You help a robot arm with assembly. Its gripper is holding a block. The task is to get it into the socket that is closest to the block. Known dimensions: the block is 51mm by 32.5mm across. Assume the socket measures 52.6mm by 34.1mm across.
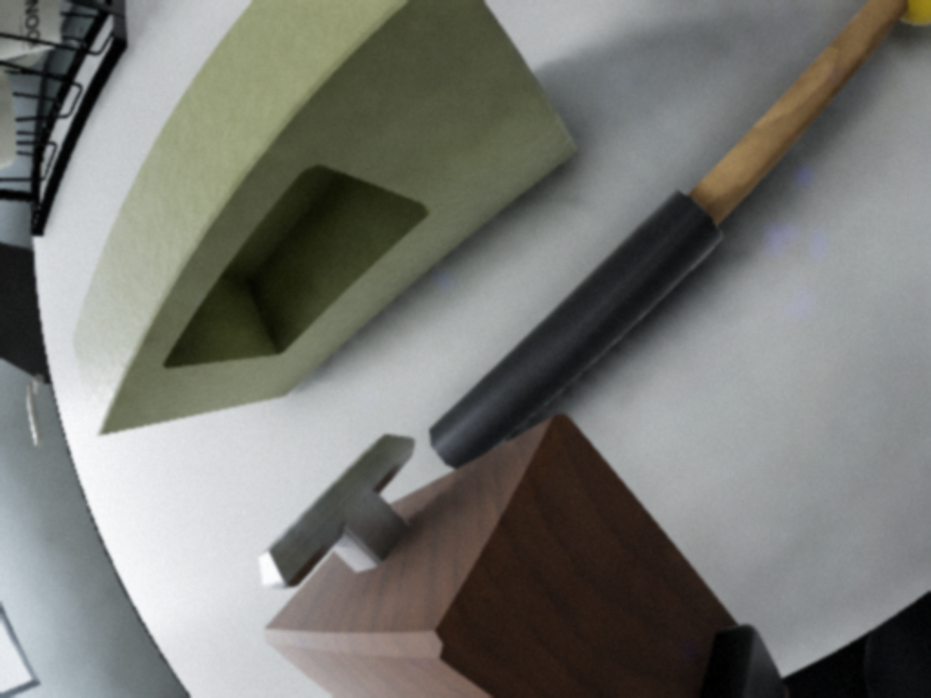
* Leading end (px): (325, 490)
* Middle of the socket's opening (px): (289, 286)
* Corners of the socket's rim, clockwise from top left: (311, 161), (435, 209), (282, 354), (159, 369)
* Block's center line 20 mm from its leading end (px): (430, 593)
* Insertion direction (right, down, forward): [-0.52, -0.84, 0.17]
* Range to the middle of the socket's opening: 8.5 cm
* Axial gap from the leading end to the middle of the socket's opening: 36.6 mm
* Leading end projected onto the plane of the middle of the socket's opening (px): (220, 265)

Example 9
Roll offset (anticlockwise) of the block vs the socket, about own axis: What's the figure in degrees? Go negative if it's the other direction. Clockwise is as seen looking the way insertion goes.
+14

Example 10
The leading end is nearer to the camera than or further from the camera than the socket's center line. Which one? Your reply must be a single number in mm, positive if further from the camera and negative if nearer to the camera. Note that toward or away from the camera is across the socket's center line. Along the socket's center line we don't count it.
-16.6

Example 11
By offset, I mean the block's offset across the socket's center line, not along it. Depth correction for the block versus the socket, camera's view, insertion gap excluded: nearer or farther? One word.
farther

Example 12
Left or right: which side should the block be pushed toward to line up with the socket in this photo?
right

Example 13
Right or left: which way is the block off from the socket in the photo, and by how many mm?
Left, 9.3 mm

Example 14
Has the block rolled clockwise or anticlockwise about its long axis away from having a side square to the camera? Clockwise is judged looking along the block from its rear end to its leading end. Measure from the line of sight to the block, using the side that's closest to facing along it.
Clockwise

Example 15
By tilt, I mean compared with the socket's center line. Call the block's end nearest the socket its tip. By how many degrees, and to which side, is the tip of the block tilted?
13° to the left

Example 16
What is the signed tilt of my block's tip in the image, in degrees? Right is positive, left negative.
-13°

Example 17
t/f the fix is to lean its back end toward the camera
true

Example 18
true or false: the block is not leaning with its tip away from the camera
true
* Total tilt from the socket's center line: 16°
